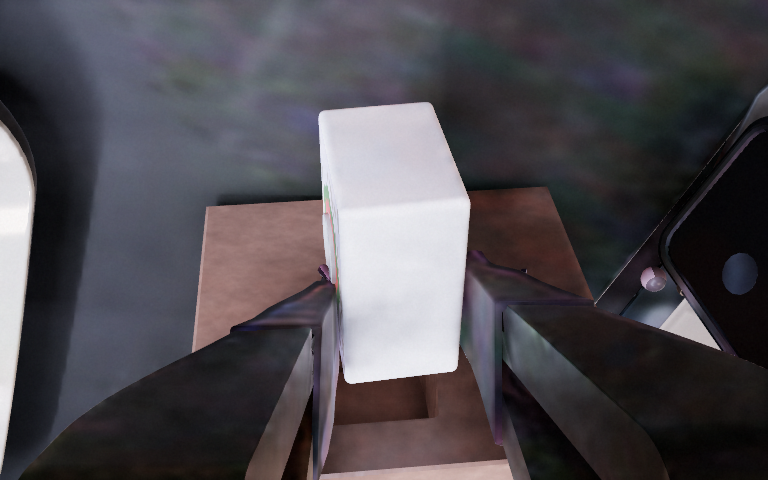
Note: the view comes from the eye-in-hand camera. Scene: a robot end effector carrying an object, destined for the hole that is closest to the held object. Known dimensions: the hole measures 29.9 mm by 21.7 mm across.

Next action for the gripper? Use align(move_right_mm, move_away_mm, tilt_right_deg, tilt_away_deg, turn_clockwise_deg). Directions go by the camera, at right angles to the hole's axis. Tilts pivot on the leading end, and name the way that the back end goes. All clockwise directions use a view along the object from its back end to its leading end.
align(-2.5, -0.2, 0, 0, 4)
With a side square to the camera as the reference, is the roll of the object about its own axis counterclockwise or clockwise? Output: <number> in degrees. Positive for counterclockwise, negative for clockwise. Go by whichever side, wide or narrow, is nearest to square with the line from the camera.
+10
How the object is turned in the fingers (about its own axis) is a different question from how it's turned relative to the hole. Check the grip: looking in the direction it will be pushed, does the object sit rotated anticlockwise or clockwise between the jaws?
It sits rotated anticlockwise between the jaws.
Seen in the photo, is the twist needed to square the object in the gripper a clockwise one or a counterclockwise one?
It's a clockwise twist.
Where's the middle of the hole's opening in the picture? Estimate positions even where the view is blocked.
(375, 359)
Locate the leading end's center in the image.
(388, 320)
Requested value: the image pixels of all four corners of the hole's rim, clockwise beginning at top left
(314, 308), (422, 301), (444, 417), (320, 426)
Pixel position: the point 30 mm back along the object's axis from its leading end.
(389, 185)
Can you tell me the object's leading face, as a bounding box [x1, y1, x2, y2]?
[326, 262, 458, 387]
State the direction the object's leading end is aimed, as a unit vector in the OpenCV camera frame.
[0.00, 0.77, 0.63]
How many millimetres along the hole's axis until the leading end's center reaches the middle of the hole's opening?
10.0 mm
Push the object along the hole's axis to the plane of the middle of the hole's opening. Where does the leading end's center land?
(388, 358)
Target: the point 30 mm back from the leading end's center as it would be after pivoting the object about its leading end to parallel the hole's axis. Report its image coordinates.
(388, 185)
